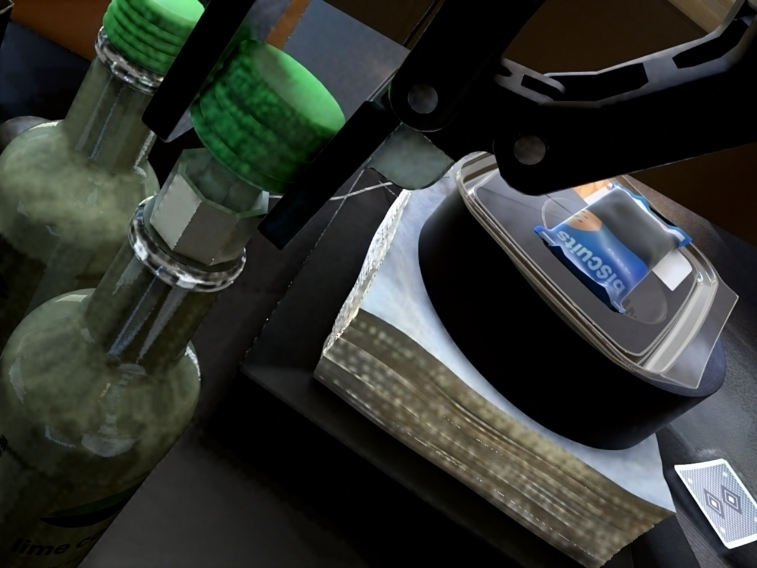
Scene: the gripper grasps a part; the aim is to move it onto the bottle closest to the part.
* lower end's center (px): [244, 150]
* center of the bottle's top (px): [225, 181]
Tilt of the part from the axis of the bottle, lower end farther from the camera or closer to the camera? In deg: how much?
5.5 degrees closer
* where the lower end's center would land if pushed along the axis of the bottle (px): [225, 181]
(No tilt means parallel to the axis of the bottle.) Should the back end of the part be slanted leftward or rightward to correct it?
It should be slanted leftward.
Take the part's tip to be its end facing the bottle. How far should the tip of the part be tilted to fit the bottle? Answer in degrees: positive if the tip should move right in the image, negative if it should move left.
+6.6°
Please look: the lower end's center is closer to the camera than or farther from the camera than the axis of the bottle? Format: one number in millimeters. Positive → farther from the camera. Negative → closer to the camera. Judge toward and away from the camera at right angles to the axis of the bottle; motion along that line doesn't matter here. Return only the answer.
+0.1
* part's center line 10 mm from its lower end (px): [274, 112]
